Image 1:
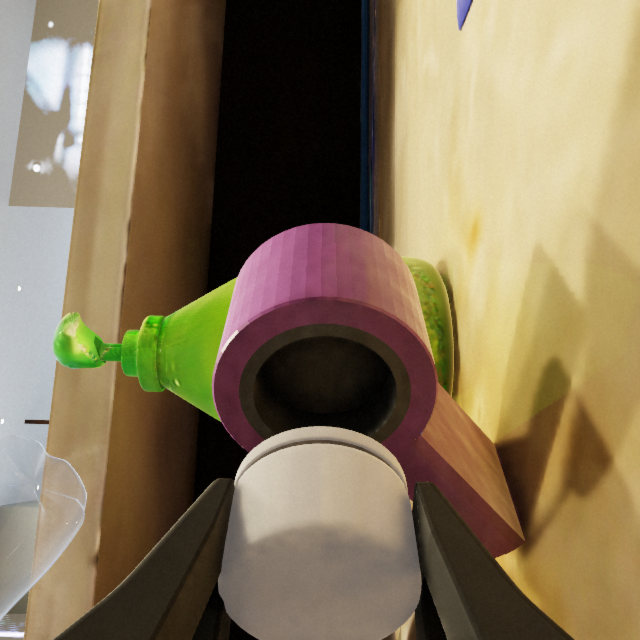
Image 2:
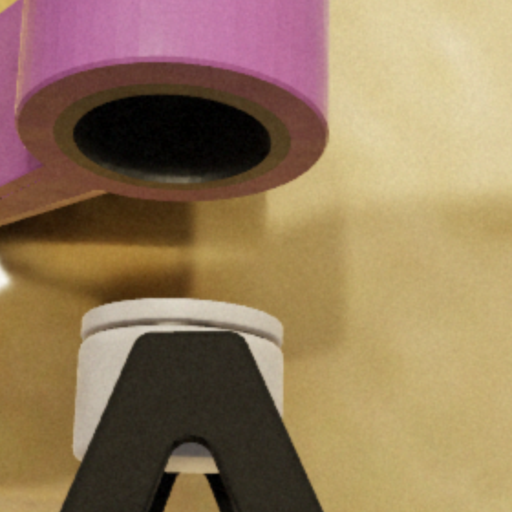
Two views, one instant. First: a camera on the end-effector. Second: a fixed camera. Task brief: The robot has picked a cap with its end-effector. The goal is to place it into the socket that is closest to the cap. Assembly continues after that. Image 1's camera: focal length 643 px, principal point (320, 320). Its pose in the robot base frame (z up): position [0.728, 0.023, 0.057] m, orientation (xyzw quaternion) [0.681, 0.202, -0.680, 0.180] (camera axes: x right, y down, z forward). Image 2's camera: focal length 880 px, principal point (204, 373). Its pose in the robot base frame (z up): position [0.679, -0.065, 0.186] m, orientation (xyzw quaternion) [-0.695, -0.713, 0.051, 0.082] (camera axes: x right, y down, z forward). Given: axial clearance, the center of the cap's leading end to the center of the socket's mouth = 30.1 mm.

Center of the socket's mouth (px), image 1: (324, 396)
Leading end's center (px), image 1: (320, 490)
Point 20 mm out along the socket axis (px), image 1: (324, 461)
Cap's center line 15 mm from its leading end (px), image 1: (319, 561)
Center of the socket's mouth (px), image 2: (172, 143)
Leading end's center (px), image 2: (182, 324)
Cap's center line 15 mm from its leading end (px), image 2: (178, 422)
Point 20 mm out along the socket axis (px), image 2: (167, 263)
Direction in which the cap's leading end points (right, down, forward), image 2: [0.03, -0.98, 0.19]
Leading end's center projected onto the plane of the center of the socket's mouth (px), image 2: (189, 142)
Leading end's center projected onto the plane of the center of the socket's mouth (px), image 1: (321, 386)
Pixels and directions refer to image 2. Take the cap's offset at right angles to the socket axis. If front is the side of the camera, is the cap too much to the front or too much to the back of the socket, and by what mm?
Too much to the front, 1 mm.
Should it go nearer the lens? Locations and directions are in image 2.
No
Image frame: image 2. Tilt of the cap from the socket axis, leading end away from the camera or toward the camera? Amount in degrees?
0 degrees
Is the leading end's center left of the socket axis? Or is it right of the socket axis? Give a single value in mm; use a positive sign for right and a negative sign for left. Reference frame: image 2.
3
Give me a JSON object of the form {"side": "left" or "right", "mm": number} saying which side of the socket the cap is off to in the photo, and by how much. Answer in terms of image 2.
{"side": "right", "mm": 3}
